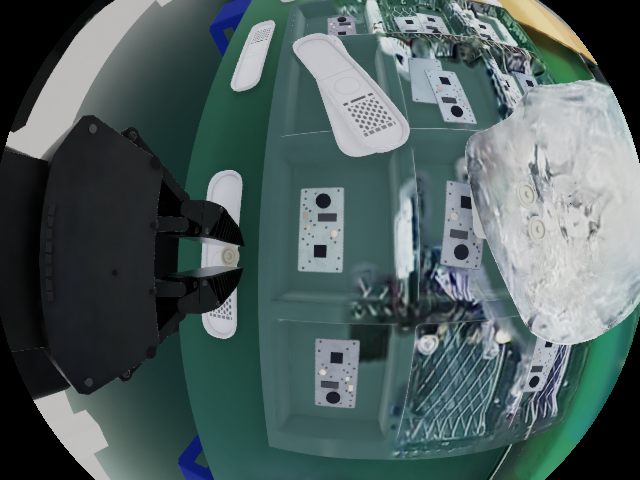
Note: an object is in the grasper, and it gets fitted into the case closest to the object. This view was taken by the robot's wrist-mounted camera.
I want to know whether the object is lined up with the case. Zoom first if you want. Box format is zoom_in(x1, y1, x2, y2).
zoom_in(80, 30, 430, 380)
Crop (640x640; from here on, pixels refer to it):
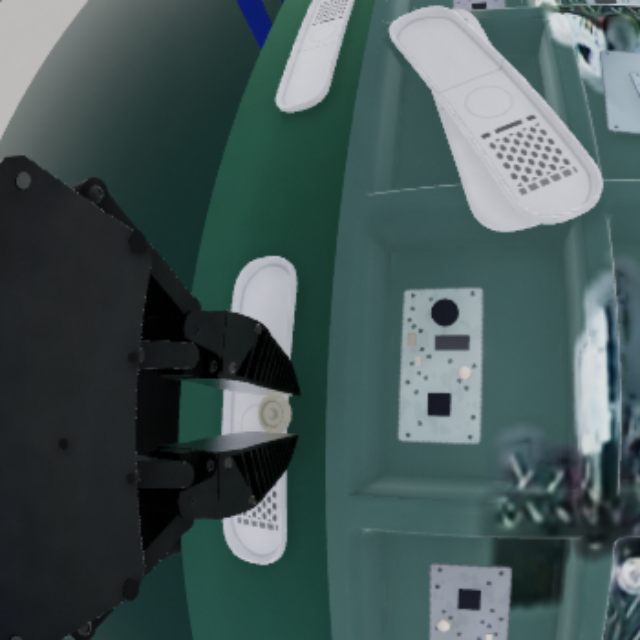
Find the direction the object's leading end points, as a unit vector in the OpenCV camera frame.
[0.18, 0.07, 0.98]
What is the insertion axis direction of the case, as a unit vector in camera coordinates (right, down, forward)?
[0.19, 0.10, 0.98]
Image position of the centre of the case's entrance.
(251,408)
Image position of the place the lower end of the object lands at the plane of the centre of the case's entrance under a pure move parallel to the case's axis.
(275,414)
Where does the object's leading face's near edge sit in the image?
(291,415)
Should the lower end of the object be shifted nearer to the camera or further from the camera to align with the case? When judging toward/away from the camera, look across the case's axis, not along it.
Further
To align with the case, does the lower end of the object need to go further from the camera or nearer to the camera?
Further
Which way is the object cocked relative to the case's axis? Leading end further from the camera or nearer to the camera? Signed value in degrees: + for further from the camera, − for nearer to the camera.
0
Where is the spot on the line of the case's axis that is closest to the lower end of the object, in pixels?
(250,408)
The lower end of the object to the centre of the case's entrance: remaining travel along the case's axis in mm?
1 mm
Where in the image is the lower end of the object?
(274,413)
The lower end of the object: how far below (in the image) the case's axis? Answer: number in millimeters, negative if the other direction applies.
2
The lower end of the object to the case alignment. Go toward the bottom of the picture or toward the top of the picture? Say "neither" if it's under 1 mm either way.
Up
